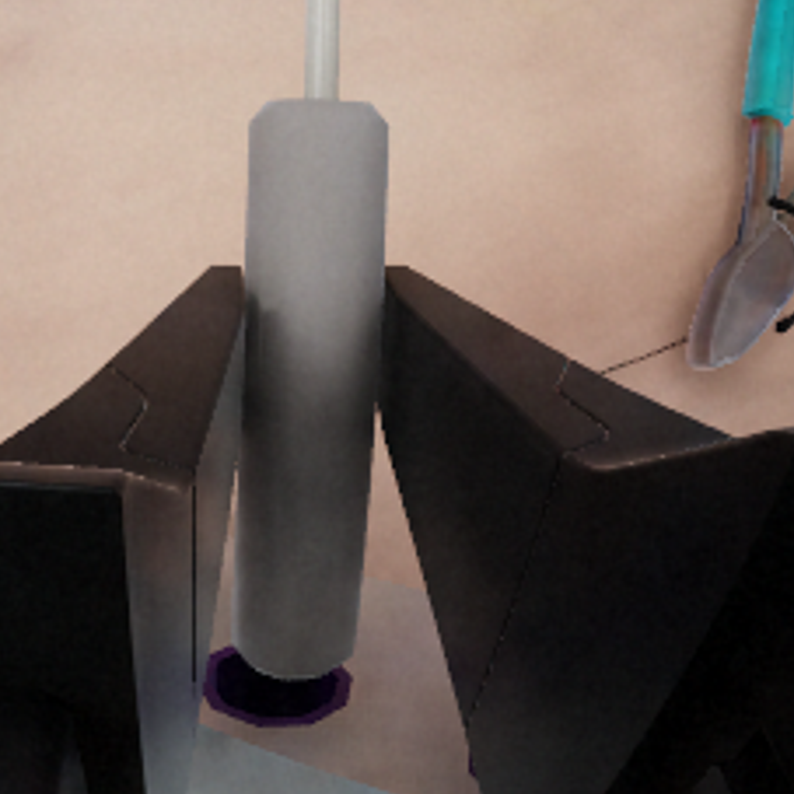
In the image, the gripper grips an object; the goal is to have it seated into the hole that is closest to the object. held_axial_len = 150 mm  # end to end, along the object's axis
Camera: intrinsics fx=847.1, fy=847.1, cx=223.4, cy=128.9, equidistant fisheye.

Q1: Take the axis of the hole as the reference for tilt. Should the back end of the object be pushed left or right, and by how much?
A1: Right, 2°
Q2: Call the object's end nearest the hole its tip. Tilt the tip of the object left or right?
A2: Left
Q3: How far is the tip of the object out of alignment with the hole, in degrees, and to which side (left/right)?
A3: 2 degrees, right
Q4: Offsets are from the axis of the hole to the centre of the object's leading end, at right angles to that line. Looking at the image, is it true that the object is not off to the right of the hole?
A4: No
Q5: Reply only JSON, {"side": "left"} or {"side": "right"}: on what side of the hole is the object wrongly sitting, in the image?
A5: {"side": "right"}
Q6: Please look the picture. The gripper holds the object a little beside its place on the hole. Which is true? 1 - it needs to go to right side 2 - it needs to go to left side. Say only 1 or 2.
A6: 2
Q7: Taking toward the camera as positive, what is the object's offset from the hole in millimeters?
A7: 2.2 mm
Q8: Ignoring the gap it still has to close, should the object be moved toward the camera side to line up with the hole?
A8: No
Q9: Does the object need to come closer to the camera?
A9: No.
